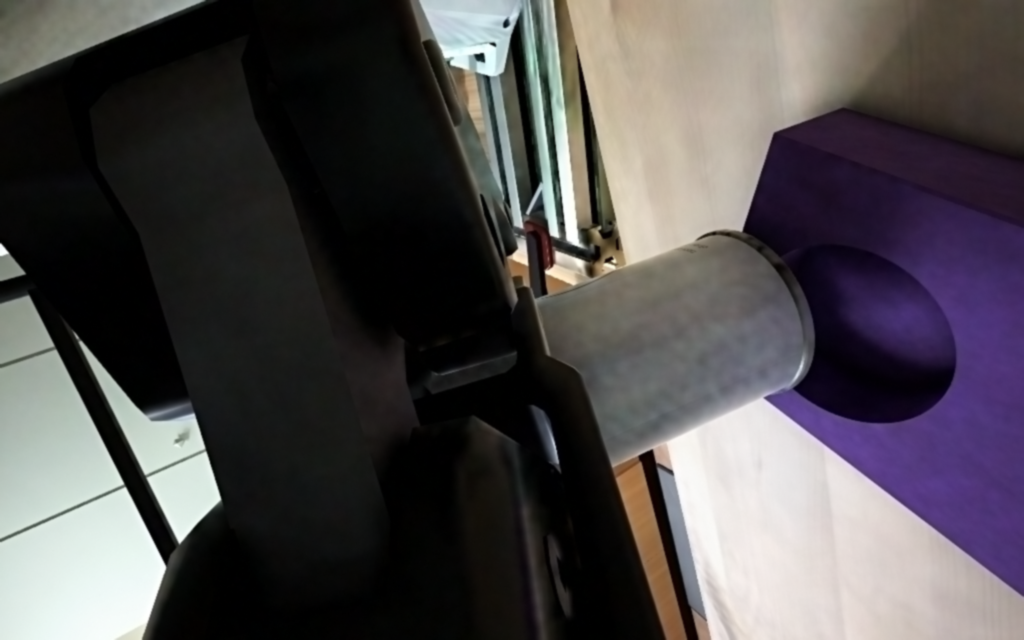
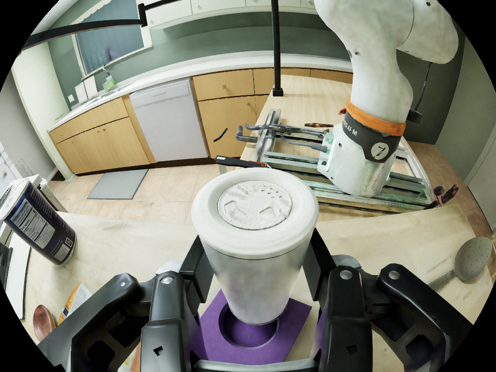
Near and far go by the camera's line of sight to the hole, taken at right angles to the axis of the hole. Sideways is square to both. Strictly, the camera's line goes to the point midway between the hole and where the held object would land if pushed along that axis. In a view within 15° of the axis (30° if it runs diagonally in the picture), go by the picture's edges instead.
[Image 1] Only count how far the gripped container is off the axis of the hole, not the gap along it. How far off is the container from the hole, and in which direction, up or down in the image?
19.3 mm up
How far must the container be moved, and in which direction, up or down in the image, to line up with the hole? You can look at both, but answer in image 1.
19.3 mm down
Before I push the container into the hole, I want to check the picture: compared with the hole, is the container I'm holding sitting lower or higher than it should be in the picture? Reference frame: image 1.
higher
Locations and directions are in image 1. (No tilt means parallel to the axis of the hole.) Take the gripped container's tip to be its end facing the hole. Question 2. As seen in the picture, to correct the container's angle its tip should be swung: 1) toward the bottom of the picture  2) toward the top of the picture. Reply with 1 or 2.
2
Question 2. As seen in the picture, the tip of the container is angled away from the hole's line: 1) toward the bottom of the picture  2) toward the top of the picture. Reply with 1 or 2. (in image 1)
1
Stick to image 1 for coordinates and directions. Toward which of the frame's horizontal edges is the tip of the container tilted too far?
Toward the bottom edge
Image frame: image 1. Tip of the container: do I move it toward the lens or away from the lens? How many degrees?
Away from the lens, 8°
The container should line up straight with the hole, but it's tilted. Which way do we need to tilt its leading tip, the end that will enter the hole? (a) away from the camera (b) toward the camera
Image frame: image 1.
a
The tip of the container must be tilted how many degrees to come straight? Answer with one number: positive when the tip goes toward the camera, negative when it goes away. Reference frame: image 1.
-8°
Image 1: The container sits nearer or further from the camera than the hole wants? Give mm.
Further, 13.4 mm.
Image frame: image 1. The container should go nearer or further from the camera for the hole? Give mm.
Nearer, 13.4 mm.
